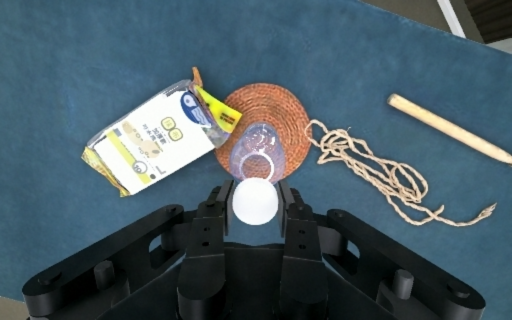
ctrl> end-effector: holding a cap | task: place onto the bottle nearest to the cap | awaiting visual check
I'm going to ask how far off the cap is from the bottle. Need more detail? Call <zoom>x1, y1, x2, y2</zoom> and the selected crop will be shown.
<zoom>190, 100, 300, 210</zoom>
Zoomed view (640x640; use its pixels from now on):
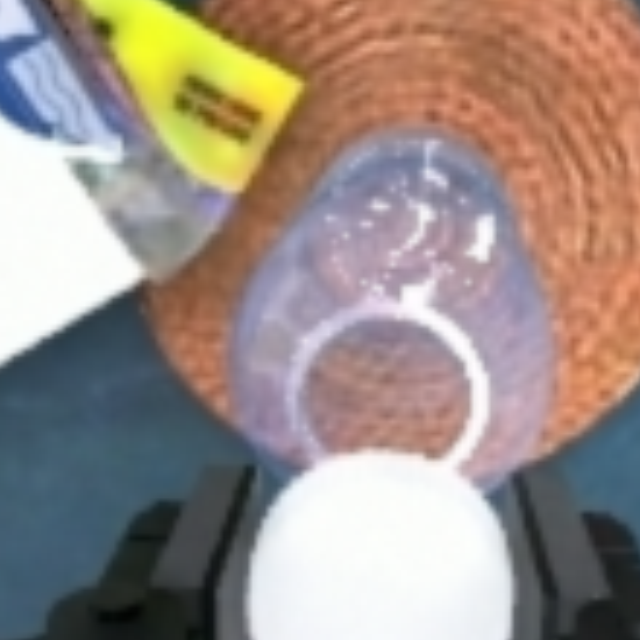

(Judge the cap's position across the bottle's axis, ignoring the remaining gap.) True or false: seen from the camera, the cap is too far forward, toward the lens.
False

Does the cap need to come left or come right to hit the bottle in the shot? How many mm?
Left, 1.7 mm

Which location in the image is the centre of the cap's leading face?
(381, 571)

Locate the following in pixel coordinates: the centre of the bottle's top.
(386, 399)

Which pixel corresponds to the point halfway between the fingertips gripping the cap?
(381, 563)

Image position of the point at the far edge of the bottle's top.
(376, 495)

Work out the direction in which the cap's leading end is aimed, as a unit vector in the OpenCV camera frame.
[0.01, -0.26, 0.97]

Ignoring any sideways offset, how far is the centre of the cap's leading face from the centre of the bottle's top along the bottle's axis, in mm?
Can't tell exactly from this far: roughly 30 to 50 mm. A closer look would settle it.

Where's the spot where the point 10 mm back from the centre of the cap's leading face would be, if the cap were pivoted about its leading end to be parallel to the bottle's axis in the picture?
(377, 608)

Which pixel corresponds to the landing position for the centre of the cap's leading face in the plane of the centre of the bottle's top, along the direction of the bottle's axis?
(391, 462)

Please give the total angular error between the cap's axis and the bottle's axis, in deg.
2°
